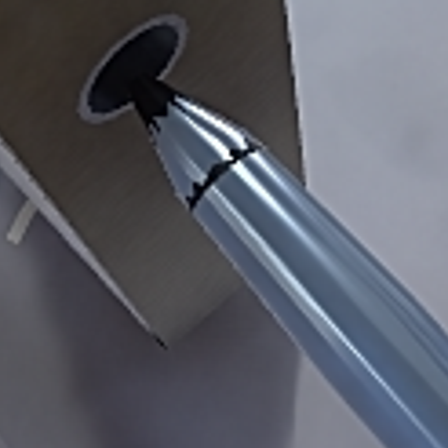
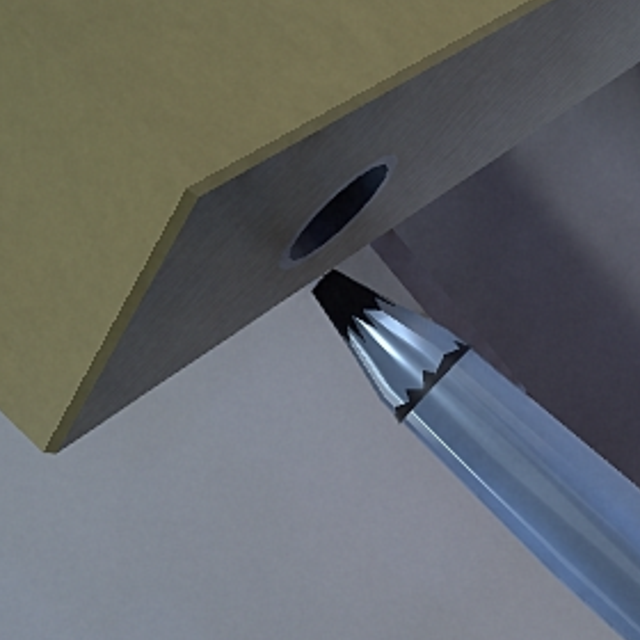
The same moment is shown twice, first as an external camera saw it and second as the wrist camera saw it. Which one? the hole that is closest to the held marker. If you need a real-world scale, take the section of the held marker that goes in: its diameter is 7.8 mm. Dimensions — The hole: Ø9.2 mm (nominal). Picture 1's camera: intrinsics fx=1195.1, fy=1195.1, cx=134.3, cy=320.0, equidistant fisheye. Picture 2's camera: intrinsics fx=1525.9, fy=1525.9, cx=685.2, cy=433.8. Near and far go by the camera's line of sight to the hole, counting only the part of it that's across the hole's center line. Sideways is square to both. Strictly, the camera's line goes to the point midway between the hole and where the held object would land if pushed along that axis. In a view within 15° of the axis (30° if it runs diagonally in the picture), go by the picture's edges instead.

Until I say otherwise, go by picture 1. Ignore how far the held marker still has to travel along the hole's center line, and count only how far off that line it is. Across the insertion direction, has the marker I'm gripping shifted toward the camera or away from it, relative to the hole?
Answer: It has shifted toward the camera.

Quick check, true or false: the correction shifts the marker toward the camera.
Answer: False

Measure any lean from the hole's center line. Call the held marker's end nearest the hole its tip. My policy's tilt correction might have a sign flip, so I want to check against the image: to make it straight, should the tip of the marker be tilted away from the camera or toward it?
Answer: The tip should be tilted away from the camera.

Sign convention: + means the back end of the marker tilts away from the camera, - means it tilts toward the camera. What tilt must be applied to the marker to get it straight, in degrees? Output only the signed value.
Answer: -4

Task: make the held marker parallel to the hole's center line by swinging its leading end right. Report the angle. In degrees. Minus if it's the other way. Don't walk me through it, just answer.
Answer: -2

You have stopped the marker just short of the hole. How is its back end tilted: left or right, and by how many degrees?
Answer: Left, 2°
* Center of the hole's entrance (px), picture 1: (133, 69)
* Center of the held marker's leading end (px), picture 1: (137, 82)
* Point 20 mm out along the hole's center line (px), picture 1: (309, 248)
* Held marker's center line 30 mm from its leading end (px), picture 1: (413, 388)
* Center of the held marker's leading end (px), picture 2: (322, 280)
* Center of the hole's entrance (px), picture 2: (339, 212)
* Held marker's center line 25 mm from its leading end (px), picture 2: (592, 527)
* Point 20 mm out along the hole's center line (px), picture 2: (543, 417)
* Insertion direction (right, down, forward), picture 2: [-0.70, -0.71, -0.05]
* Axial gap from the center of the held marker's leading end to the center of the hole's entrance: 3.0 mm
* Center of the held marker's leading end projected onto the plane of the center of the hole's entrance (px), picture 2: (291, 249)
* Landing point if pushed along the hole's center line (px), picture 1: (111, 56)
